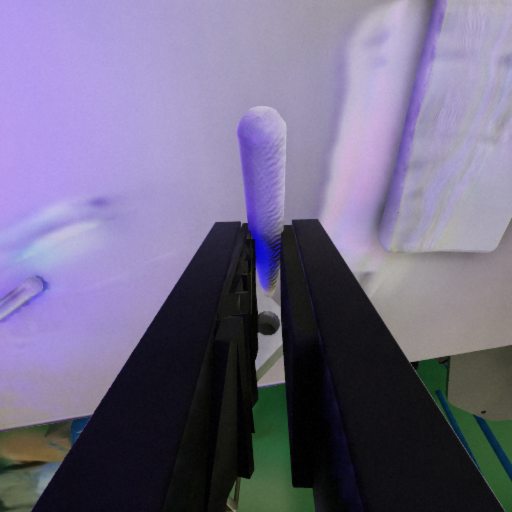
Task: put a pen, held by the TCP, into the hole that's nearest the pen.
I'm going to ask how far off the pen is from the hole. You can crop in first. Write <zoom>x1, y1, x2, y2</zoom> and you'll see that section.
<zoom>180, 220, 320, 360</zoom>
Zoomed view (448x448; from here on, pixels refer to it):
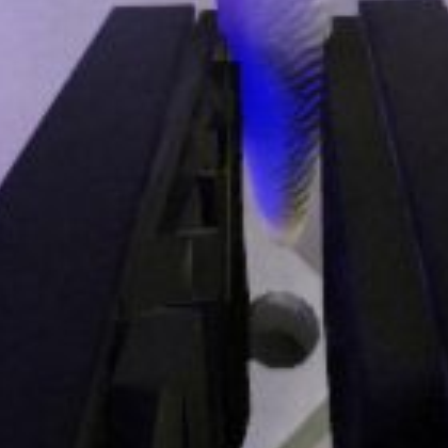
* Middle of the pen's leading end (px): (284, 235)
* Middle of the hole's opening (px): (279, 329)
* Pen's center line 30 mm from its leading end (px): (278, 61)
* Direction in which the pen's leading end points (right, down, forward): [0.05, 0.54, 0.84]
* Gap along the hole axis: 16.6 mm
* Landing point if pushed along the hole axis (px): (276, 288)
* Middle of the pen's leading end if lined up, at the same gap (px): (288, 281)

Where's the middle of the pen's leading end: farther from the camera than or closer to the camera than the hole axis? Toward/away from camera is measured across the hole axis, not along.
Farther

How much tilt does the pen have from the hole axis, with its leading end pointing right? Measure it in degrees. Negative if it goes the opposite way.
5

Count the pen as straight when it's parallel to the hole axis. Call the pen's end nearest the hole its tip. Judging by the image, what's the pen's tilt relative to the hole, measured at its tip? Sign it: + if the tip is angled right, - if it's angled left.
5°

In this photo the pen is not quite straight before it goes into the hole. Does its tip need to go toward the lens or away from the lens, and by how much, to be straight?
Away from the lens, 4°

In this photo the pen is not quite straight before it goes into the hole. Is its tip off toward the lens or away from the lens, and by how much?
Toward the lens, 4°
